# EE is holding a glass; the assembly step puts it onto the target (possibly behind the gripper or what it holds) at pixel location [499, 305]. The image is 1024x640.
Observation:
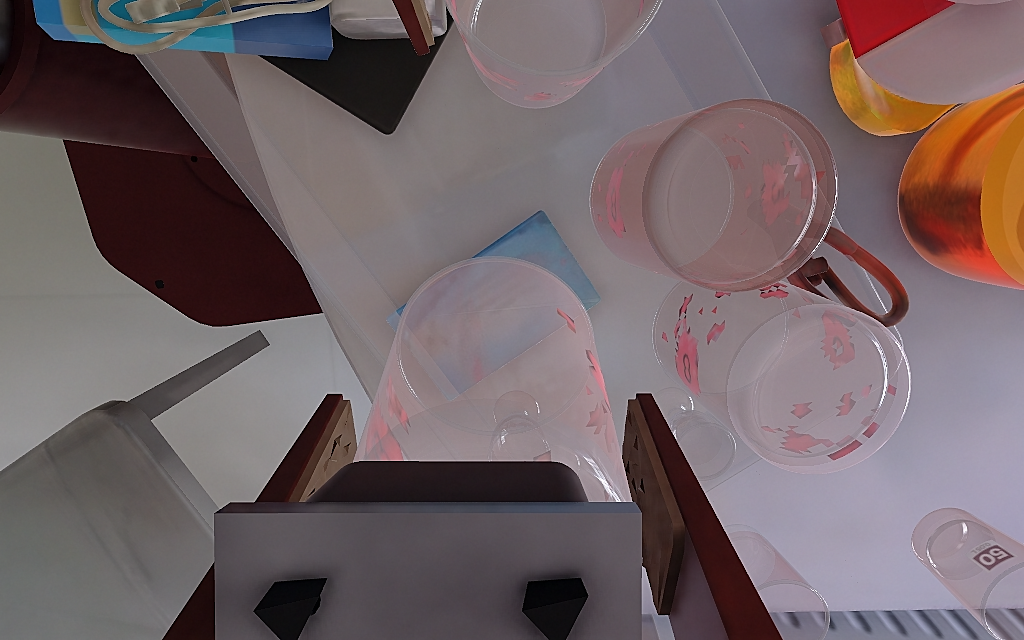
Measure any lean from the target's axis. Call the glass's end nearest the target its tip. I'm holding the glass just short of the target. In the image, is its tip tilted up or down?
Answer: Up
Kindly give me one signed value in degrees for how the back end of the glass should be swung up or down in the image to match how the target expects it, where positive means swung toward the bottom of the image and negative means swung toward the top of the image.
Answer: -10.4°
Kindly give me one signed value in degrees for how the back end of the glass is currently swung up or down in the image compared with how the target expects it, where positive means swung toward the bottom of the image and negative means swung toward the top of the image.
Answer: +10.4°
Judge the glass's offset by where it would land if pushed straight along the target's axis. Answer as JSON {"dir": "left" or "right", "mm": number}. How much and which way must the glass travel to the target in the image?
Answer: {"dir": "right", "mm": 1}
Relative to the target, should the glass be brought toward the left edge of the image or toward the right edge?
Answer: It should be brought toward the right edge.
